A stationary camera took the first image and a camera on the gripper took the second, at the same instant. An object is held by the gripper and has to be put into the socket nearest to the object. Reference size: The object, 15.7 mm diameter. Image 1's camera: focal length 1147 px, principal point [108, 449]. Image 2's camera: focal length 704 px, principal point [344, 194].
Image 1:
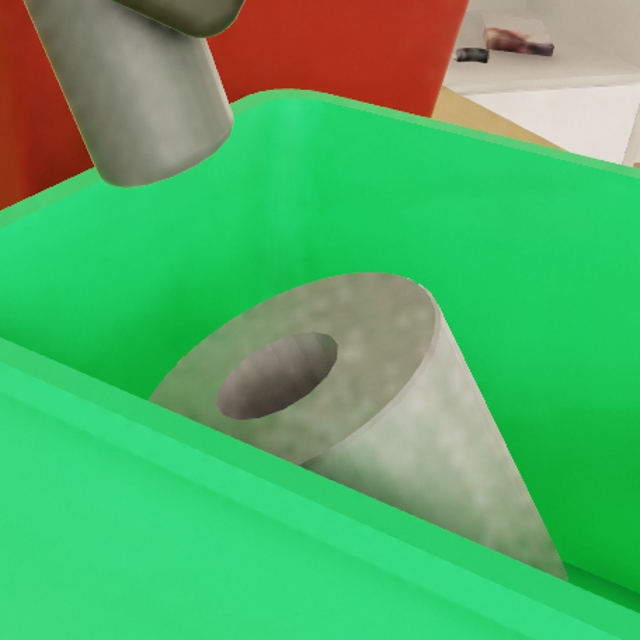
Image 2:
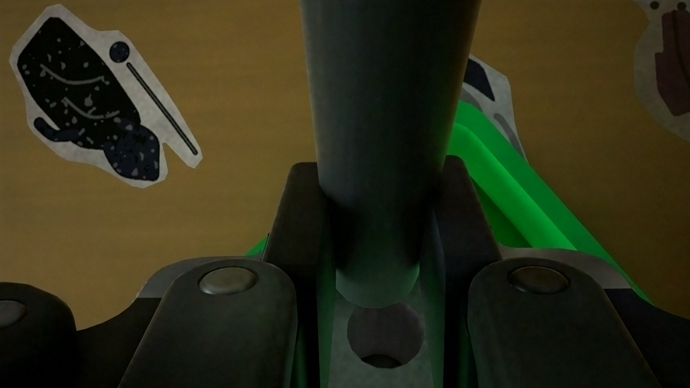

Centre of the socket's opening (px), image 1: [276, 374]
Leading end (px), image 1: [170, 159]
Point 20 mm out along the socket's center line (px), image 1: [200, 246]
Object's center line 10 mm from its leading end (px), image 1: [136, 73]
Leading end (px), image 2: [373, 268]
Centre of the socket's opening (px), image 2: [385, 331]
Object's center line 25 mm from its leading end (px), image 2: [377, 209]
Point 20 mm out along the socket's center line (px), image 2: [390, 290]
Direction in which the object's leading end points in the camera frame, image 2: [0.02, 0.44, 0.90]
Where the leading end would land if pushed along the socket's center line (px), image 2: [368, 338]
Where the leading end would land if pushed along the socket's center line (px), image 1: [296, 378]
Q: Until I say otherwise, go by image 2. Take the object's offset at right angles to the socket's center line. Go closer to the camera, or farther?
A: Farther.
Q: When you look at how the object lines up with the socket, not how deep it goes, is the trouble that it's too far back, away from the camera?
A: No
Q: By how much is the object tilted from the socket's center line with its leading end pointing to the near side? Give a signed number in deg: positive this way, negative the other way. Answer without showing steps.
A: -8
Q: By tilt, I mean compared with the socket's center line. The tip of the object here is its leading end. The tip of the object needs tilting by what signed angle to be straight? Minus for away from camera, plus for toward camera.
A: +8°
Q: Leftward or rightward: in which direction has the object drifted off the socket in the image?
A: Leftward
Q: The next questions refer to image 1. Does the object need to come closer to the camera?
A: No.
